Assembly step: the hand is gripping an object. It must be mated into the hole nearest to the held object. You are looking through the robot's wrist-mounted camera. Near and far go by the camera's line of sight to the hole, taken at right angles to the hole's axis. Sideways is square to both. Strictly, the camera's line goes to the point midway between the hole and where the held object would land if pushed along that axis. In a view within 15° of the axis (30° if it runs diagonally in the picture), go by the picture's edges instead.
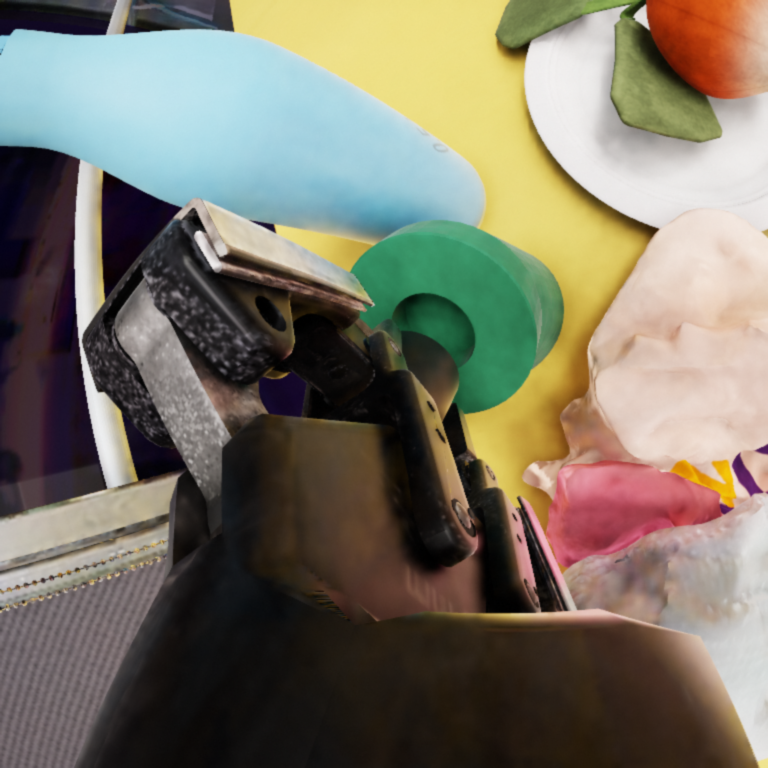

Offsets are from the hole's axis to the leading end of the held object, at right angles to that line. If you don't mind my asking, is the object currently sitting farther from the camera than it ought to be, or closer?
farther
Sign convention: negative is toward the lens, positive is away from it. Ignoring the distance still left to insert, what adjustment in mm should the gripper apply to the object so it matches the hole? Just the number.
-6.1
